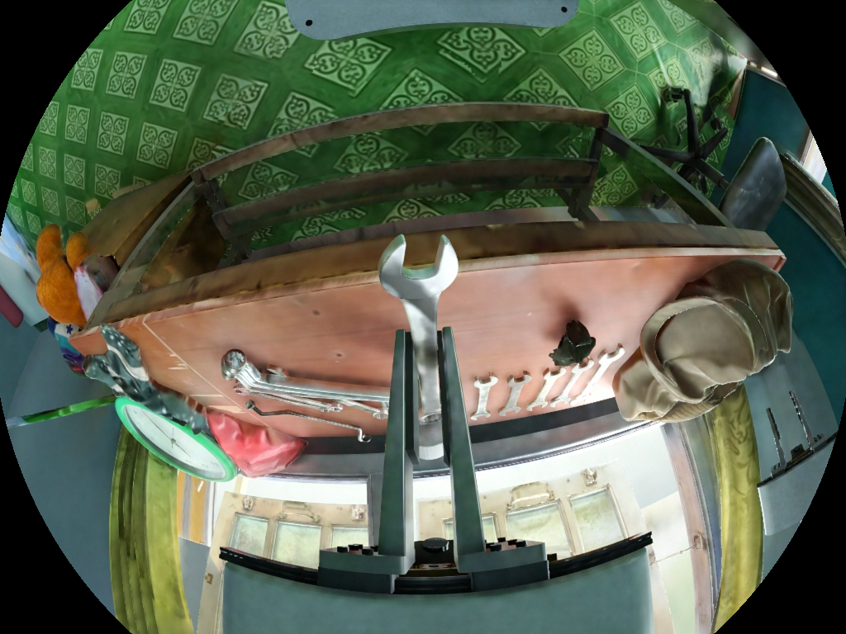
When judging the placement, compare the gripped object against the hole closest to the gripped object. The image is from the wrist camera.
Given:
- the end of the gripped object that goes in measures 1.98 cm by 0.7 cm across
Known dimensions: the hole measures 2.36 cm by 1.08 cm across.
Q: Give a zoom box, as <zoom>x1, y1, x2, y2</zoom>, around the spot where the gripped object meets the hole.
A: <zoom>390, 360, 490, 460</zoom>
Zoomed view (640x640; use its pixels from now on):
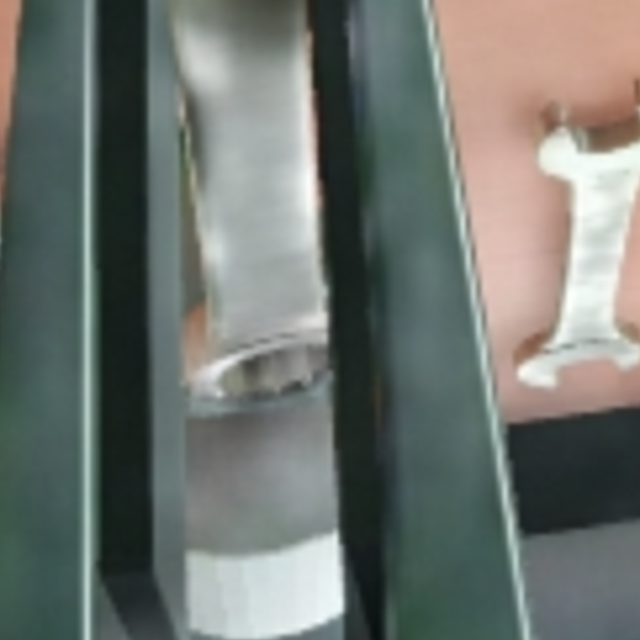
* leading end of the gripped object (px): (271, 373)
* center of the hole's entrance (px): (235, 368)
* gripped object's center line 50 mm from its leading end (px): (254, 182)
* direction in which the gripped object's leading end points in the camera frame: [0.06, 0.63, 0.77]
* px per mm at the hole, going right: 8.8
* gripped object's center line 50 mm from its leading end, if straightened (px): (259, 187)
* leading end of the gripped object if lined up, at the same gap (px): (233, 355)
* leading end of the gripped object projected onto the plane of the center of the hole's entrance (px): (272, 386)

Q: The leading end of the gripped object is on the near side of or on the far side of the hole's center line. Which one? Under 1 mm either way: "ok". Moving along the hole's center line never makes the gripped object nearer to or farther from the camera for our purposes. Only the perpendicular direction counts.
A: near side

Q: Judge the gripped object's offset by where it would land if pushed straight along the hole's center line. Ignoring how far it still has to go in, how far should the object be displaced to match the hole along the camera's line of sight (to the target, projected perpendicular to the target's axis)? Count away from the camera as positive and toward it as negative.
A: +3 mm

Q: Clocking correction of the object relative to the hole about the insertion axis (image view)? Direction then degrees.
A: CW 8 deg

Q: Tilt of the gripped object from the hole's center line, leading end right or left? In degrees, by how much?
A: 0 degrees

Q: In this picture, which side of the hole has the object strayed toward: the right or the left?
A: It has strayed toward the right.

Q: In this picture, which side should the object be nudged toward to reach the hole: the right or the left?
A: It should be nudged toward the left.
